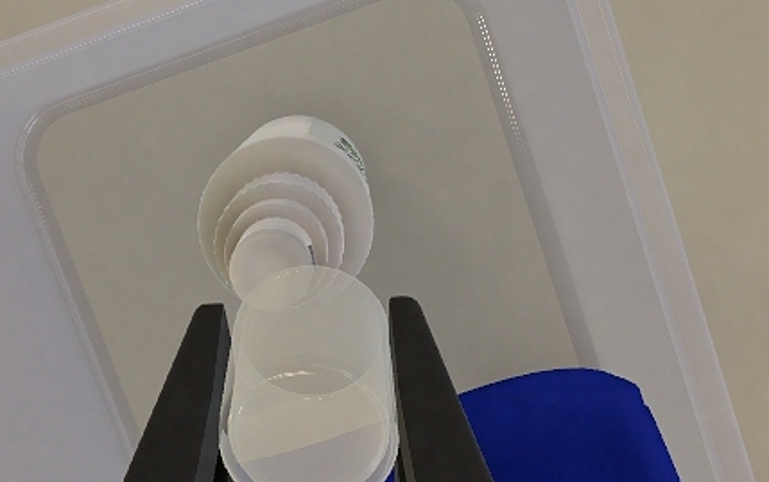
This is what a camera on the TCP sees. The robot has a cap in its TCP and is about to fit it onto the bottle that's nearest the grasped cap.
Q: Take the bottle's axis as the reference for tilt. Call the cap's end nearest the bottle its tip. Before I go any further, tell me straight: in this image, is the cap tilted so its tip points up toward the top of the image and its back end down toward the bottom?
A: Yes
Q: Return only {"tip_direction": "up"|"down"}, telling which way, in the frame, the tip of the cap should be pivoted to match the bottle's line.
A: {"tip_direction": "down"}
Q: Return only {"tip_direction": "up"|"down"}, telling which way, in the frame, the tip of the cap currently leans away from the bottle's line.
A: {"tip_direction": "up"}
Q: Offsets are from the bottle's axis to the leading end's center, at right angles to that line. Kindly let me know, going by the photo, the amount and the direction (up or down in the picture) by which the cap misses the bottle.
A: Down, 4 mm
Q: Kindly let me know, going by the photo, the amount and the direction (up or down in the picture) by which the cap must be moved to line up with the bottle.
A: Up, 4 mm
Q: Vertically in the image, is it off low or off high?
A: Low
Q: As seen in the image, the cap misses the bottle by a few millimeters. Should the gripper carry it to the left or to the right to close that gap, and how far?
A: To the left, 7 mm
